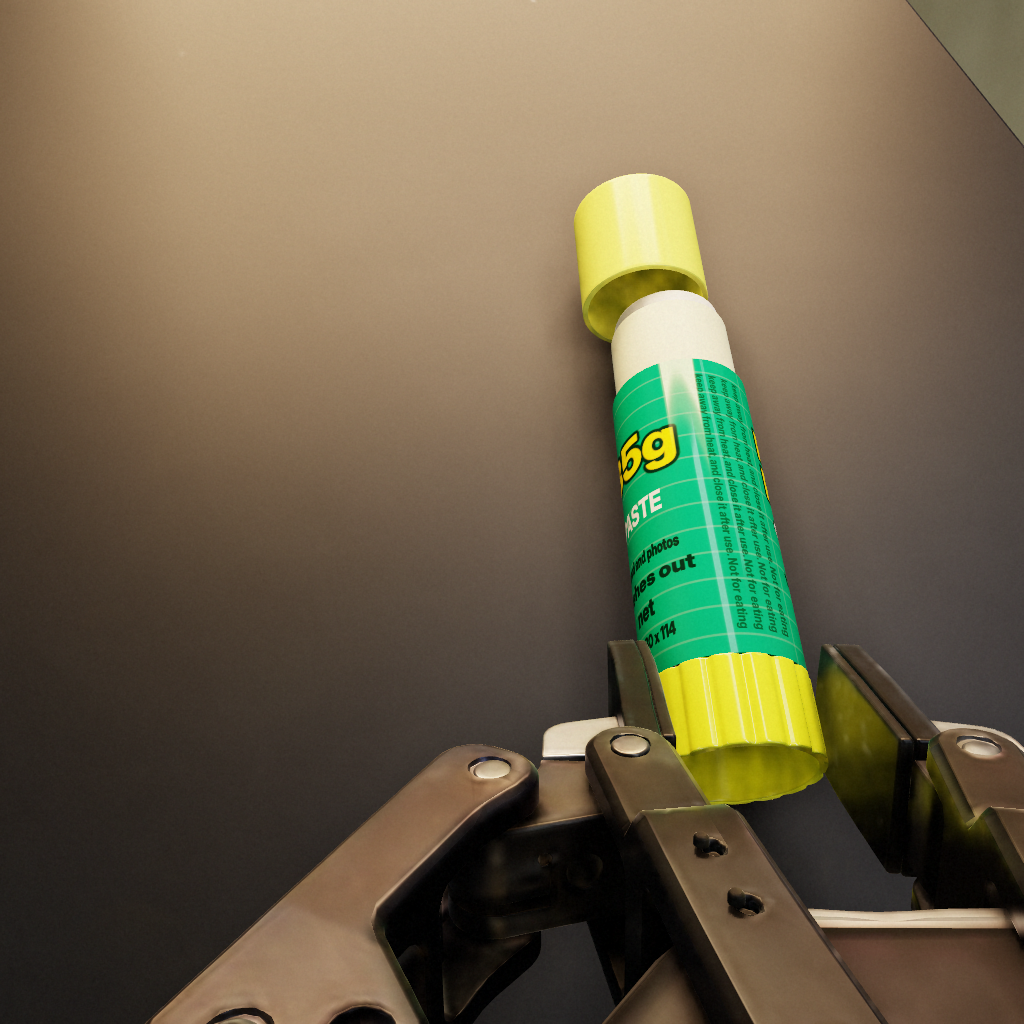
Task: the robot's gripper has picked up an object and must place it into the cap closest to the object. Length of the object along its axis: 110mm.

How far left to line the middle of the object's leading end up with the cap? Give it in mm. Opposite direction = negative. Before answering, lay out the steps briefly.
Leading end at [666, 328], cap at [645, 308]
Gap along the axis ≈ 5.8 mm
Pushed straight in, it lands at [662, 309]
Its miss has a component of 17.4 px right
Scale that way ≈ 4.21 px/mm
Offset = 17.4 / 4.21 = 4.1 mm
Answer: +4.1
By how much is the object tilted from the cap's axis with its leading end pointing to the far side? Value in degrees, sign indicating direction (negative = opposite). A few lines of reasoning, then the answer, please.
If it were straight, the object would be seen about 53° from end-on
It's seen about 44° from end-on
Its tail end leans 53 - 44 = 9° to the near side, so its leading end points to the far side
Answer: +9
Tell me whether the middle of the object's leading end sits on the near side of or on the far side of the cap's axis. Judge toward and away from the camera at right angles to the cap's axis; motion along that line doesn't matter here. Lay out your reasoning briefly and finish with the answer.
Leading end at [666, 328], cap at [645, 308]
Gap along the axis ≈ 5.8 mm
Pushed straight in, it lands at [662, 309]
Its miss has a component of 4.3 px to the far side
Scale that way ≈ 2.61 px/mm
Offset = 4.3 / 2.61 = 1.6 mm
Answer: far side
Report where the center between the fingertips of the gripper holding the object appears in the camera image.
[728, 694]
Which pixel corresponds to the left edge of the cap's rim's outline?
[588, 318]
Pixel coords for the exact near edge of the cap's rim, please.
[638, 270]
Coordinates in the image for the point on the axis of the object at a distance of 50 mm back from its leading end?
[693, 496]
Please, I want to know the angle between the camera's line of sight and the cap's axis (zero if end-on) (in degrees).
52°
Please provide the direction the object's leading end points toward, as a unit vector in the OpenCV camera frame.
[-0.02, -0.81, 0.58]
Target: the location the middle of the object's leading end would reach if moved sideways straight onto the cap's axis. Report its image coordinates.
[648, 327]
